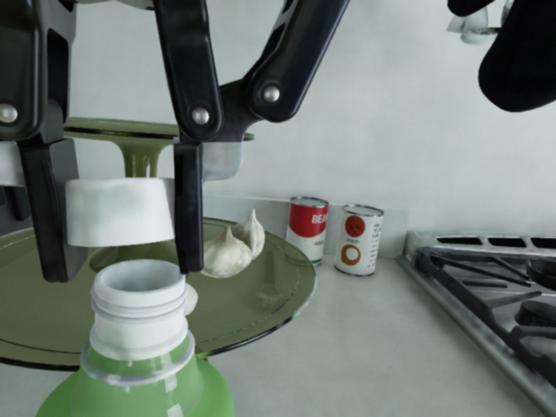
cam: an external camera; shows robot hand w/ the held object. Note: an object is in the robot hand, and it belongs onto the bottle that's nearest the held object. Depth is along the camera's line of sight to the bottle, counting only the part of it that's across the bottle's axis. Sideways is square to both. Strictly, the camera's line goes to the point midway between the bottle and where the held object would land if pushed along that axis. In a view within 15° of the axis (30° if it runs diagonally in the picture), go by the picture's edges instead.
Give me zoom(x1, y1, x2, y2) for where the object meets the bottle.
zoom(10, 130, 240, 360)
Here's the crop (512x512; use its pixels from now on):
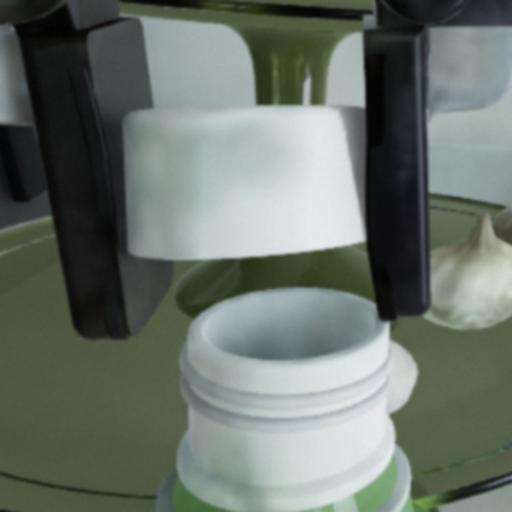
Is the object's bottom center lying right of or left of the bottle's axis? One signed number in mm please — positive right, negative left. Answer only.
-3.9
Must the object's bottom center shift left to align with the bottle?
no
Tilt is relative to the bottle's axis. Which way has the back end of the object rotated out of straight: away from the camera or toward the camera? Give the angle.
Away from the camera, 12.3°
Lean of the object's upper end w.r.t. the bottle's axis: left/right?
left
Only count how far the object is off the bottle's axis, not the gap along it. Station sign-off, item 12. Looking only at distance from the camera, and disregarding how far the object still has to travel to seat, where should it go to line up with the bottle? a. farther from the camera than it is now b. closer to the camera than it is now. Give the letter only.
a
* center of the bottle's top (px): [292, 321]
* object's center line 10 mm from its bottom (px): [256, 163]
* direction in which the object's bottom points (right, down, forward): [0.03, 1.00, 0.06]
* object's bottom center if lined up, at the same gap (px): [292, 236]
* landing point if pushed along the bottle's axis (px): [261, 328]
